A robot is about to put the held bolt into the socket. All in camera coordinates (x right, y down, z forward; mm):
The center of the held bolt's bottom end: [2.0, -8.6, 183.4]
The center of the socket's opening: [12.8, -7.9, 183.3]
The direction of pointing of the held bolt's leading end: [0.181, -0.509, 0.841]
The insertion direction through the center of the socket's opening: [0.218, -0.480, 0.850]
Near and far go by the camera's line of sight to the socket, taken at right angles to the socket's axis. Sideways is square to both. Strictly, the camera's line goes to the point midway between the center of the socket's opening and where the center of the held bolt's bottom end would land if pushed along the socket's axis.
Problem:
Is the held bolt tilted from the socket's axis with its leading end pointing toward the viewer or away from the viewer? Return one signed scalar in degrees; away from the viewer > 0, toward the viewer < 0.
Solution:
-0.9
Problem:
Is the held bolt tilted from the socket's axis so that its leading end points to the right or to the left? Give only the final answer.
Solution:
Left
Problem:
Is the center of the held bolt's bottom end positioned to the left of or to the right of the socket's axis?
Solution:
Left
